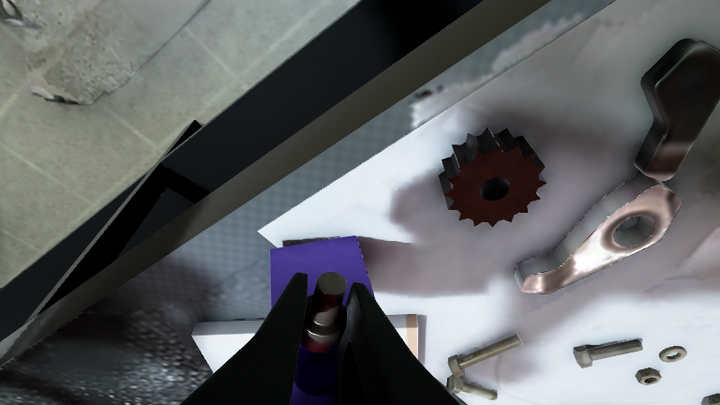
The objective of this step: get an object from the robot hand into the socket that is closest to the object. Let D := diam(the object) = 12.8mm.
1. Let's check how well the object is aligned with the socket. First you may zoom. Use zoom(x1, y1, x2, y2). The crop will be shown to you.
zoom(230, 245, 390, 405)
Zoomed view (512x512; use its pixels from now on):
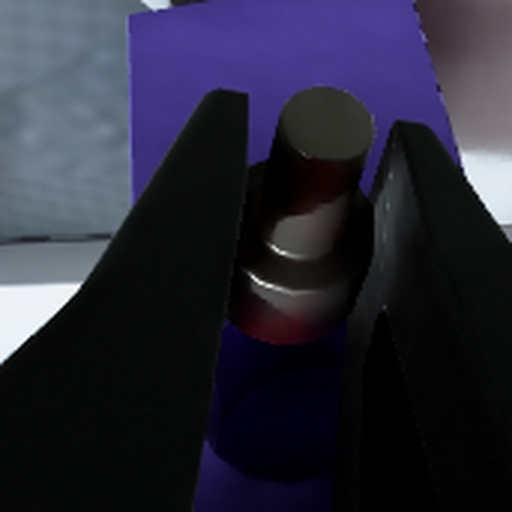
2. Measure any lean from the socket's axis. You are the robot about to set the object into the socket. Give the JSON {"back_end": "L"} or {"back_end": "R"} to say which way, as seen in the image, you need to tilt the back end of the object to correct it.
{"back_end": "L"}
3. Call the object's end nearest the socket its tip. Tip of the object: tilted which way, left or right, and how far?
15° to the left
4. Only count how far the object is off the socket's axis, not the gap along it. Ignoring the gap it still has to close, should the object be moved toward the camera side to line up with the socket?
Yes
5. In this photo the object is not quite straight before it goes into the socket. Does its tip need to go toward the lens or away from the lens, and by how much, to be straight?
Toward the lens, 5°
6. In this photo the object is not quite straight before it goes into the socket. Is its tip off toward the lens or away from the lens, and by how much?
Away from the lens, 5°
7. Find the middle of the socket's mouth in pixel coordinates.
[296, 382]
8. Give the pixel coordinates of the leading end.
[282, 275]
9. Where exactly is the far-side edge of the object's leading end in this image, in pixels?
[272, 208]
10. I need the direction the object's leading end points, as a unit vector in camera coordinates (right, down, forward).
[-0.23, 0.77, 0.60]
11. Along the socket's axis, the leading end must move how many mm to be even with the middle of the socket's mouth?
12.7 mm
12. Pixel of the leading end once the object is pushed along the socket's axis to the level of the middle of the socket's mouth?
[298, 363]
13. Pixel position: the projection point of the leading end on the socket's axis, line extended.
[280, 294]
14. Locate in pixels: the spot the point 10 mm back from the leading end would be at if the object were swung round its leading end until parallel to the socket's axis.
[269, 196]
